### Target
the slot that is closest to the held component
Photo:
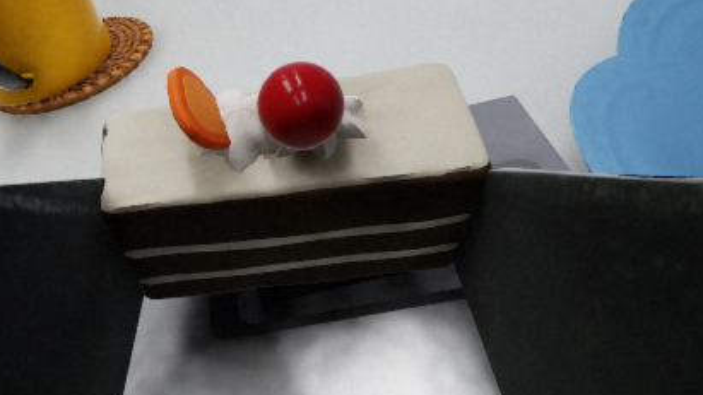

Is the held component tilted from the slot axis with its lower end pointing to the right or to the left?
Left

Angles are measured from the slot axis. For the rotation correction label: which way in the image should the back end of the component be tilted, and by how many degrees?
Left, 9°

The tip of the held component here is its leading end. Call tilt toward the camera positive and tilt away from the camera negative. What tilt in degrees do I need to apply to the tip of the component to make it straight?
+14°

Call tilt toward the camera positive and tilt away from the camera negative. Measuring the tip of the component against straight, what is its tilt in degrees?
-14°

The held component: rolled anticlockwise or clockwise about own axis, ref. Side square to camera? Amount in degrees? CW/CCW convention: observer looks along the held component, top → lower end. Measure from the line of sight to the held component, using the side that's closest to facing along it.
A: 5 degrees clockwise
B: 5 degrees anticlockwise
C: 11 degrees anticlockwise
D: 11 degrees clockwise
B
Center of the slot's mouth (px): x=384, y=246
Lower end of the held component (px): x=291, y=235
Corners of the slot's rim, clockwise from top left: x=236, y=229, x=509, y=169, x=570, y=266, x=239, y=333
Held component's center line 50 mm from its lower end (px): x=282, y=70
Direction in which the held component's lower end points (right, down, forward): [0.05, 0.59, 0.80]
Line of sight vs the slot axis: 41 degrees
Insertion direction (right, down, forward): [0.23, 0.74, 0.63]
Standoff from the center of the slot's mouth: 9.2 mm
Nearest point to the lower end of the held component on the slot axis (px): x=379, y=218
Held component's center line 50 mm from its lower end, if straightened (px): x=229, y=34
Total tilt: 17 degrees
